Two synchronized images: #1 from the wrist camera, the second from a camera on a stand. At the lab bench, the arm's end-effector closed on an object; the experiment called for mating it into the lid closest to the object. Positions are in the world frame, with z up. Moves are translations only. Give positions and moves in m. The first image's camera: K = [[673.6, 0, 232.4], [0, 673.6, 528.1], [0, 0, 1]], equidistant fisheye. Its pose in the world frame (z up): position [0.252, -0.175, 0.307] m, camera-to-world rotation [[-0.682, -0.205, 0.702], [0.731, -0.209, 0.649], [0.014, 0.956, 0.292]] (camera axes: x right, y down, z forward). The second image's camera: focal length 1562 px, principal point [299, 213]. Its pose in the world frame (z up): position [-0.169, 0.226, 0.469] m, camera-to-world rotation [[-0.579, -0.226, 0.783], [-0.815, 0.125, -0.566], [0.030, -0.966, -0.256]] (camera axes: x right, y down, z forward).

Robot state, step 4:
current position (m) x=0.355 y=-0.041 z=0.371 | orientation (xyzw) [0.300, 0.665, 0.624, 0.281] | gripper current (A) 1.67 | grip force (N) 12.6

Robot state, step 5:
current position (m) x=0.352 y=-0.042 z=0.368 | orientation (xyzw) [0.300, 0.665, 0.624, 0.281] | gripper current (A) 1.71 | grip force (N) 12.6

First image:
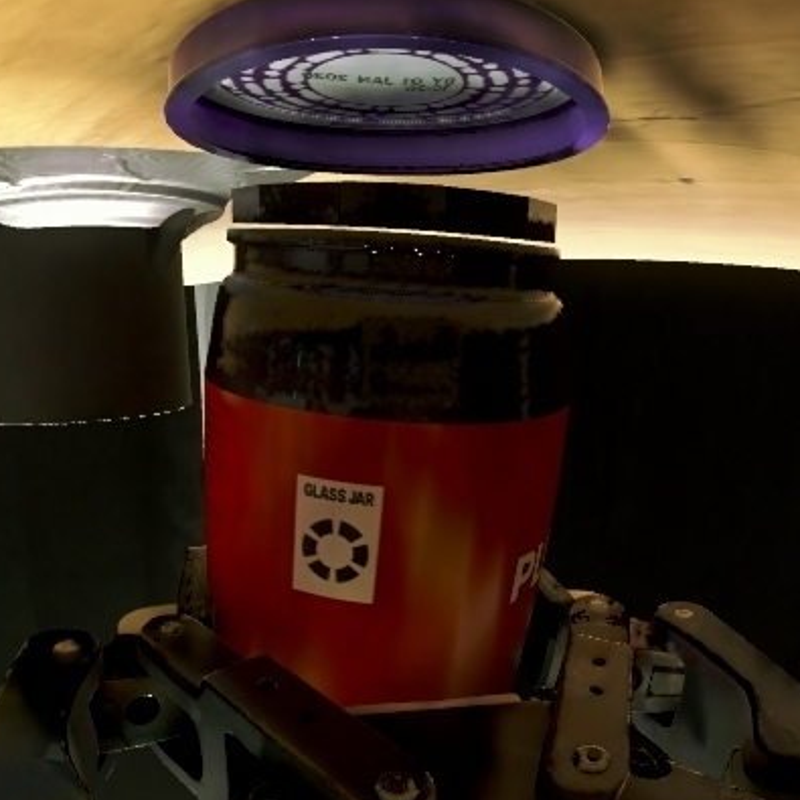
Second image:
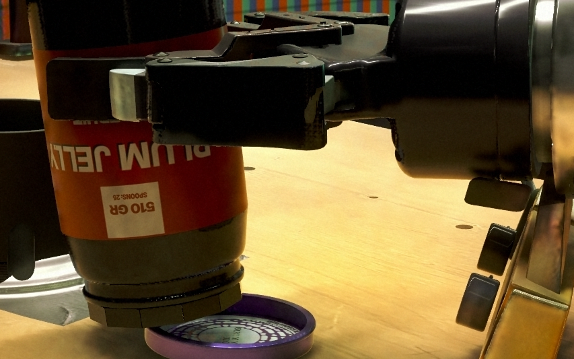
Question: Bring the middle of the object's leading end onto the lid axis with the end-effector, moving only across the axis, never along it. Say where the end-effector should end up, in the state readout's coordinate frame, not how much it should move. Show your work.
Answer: Now at x=0.352 y=-0.042 z=0.368
Move by x=-0.013 y=-0.021 z=0.000
x: 0.352 - 0.013 = 0.339
y: -0.042 - 0.021 = -0.063
z: 0.368 + 0.000 = 0.368
Answer: x=0.339 y=-0.063 z=0.368

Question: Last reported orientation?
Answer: [0.300, 0.665, 0.624, 0.281]

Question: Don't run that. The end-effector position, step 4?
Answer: x=0.355 y=-0.041 z=0.371

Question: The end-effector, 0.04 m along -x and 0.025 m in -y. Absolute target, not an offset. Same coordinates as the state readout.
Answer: x=0.312 y=-0.067 z=0.368
